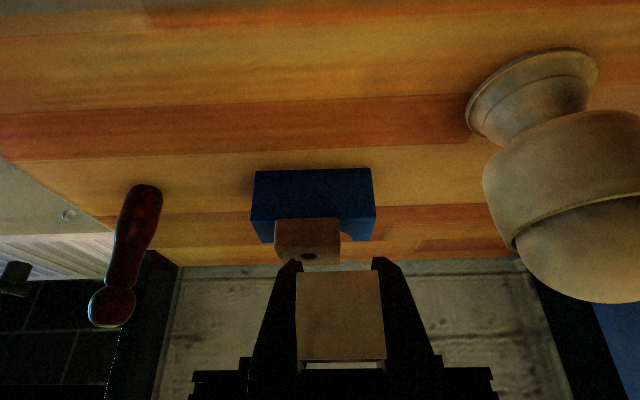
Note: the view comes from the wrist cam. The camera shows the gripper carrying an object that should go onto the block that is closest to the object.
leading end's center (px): (337, 281)
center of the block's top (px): (309, 257)
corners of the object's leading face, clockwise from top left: (296, 272), (377, 269), (371, 288), (305, 290)
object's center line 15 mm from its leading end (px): (339, 320)
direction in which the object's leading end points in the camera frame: [-0.01, -0.87, 0.49]
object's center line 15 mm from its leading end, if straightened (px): (339, 320)
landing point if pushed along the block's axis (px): (335, 242)

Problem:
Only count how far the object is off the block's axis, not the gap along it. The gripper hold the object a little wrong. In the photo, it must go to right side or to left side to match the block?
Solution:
Left side

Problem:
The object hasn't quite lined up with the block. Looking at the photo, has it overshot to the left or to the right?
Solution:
It has overshot to the right.

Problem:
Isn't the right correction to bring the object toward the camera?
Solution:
No

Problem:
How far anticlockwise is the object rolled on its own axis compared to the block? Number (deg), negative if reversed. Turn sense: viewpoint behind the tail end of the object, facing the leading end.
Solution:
1.3

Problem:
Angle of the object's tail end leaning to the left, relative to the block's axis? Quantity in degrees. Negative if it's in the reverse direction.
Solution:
0.3
